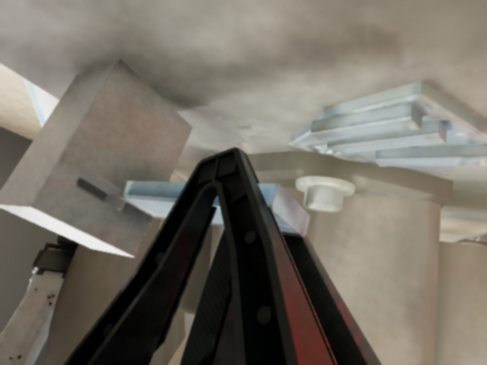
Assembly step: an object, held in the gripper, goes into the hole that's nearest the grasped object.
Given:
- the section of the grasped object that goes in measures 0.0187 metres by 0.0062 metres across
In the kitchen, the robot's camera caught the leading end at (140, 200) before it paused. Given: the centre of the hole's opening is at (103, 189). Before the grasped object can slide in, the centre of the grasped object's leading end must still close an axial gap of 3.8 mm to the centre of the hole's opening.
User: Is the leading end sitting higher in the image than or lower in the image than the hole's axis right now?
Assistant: lower

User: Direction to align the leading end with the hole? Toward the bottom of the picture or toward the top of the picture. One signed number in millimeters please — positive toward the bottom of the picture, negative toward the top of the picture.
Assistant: -3.4

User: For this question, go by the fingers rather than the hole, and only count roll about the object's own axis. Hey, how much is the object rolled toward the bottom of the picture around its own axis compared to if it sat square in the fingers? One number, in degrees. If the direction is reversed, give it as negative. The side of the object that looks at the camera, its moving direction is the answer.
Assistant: -2

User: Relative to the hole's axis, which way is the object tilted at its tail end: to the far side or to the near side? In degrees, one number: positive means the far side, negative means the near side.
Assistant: 1

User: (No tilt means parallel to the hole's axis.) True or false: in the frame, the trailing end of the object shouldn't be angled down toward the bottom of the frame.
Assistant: True

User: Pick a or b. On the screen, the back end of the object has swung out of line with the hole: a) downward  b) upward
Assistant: a

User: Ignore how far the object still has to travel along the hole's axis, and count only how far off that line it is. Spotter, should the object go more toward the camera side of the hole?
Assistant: Yes

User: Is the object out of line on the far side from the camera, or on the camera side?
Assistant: On the far side from the camera, 12.4 mm.
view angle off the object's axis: 36 deg
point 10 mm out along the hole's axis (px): (120, 189)
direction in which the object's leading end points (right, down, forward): [-0.79, -0.02, 0.62]
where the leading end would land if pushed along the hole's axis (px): (134, 200)
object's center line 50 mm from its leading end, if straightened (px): (251, 204)
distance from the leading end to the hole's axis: 12.9 mm
